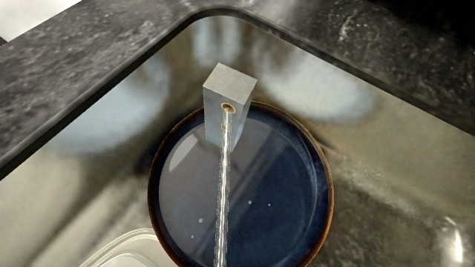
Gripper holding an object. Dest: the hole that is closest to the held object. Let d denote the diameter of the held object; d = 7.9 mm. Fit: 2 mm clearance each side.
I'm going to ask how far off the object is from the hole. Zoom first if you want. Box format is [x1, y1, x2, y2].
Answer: [180, 80, 280, 180]
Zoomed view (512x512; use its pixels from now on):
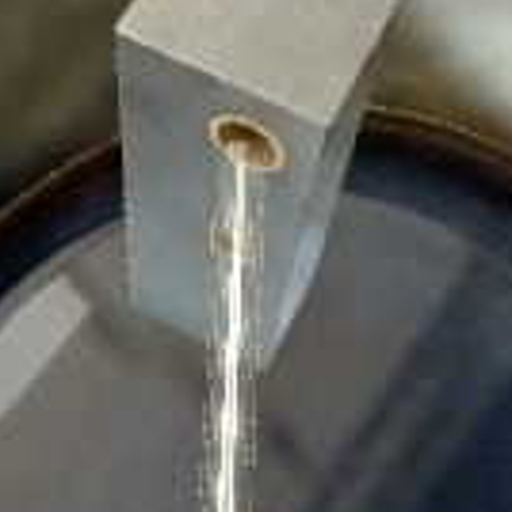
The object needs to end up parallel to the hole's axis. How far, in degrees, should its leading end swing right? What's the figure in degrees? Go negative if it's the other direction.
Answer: 23
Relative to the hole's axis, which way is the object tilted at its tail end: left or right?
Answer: Right
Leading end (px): (242, 151)
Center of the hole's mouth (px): (246, 144)
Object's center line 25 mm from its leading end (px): (236, 282)
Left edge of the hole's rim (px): (216, 127)
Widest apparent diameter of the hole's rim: 69 px
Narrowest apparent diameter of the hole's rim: 35 px
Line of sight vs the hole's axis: 60 degrees
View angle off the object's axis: 58 degrees
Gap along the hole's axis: 1.9 mm
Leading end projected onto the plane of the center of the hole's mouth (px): (247, 143)
